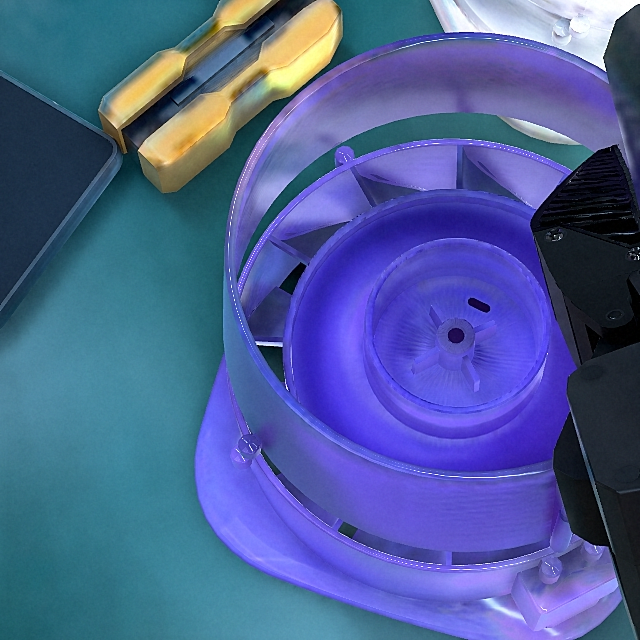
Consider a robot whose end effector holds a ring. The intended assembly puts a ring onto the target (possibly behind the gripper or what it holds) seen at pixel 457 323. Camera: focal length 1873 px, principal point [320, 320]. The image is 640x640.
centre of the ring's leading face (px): [461, 319]
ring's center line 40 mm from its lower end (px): [467, 259]
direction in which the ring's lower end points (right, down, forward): [0.03, 0.36, 0.93]
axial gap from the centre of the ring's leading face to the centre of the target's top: 3.3 mm
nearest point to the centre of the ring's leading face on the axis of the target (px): [458, 319]
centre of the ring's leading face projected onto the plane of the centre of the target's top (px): [460, 323]
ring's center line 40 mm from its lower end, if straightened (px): [469, 263]
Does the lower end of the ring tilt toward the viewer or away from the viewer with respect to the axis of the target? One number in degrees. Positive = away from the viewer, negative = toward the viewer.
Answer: -1
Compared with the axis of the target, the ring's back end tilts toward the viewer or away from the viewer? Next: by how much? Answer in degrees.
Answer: away, 1°
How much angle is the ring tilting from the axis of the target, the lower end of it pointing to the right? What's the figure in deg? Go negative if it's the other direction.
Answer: 1
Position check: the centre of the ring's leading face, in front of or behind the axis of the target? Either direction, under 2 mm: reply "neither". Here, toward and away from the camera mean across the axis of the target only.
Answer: neither
